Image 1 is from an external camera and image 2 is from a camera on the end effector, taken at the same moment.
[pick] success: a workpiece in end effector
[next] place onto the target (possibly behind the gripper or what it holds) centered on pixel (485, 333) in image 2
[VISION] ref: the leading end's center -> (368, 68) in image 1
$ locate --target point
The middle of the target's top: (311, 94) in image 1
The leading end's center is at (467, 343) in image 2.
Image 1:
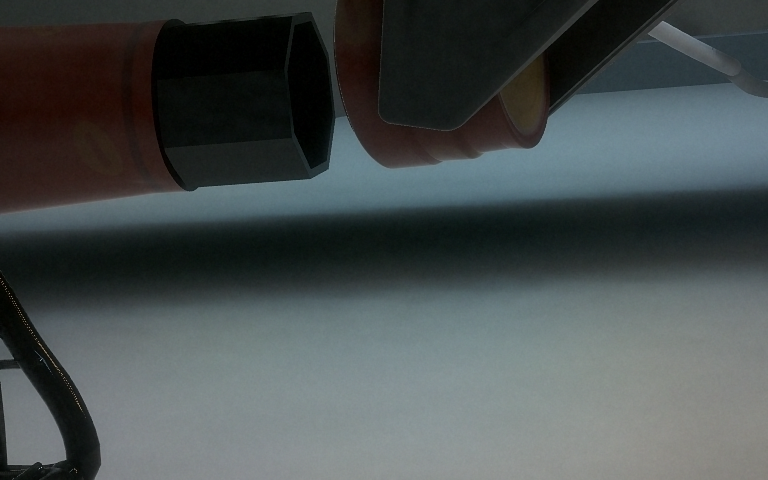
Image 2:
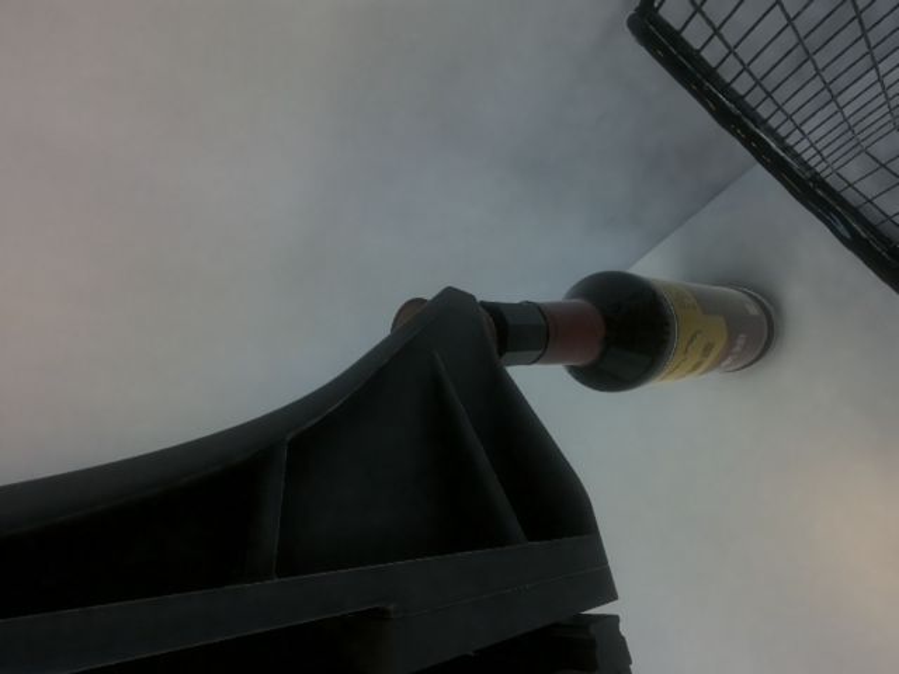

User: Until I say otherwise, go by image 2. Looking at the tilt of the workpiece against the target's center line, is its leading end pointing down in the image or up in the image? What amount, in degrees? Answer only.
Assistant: 0°
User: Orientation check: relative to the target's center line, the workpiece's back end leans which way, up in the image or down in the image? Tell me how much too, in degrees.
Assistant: 0°
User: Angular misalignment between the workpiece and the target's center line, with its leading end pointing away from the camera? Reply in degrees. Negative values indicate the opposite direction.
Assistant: 7
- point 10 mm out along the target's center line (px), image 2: (465, 334)
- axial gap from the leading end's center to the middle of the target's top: 0.0091 m
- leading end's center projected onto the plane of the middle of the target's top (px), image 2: (486, 342)
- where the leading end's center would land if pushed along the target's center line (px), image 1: (312, 73)
